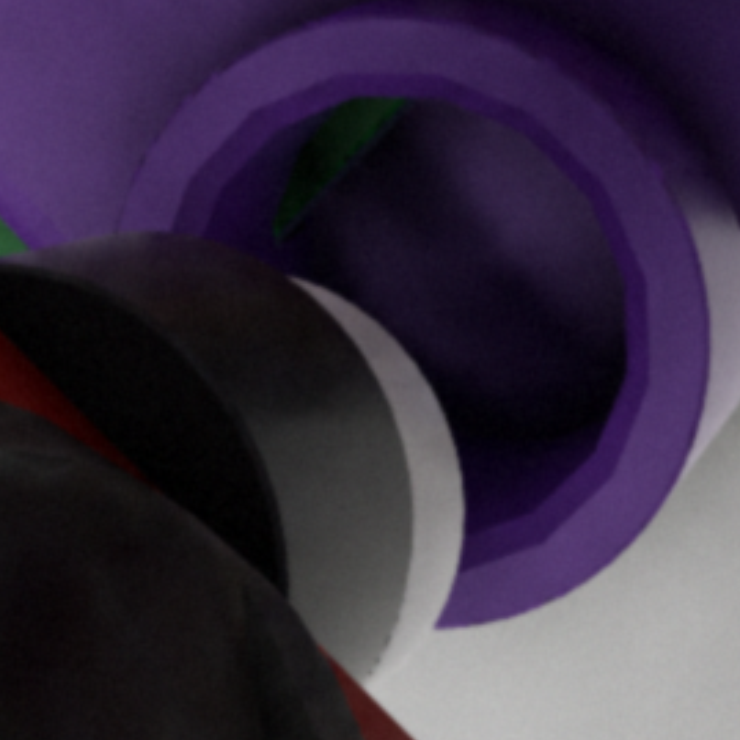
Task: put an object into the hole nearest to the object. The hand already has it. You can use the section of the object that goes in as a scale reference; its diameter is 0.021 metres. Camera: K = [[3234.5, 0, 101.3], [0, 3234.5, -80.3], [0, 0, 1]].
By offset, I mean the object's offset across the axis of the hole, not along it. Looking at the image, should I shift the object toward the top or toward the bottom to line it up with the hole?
Shift it toward the top of the image.
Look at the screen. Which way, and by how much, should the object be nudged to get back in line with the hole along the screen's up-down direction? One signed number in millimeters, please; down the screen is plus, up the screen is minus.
-3 mm
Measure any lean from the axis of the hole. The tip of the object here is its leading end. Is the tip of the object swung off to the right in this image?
Yes.
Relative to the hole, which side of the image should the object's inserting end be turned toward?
Left
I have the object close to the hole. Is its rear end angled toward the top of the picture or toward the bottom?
Top
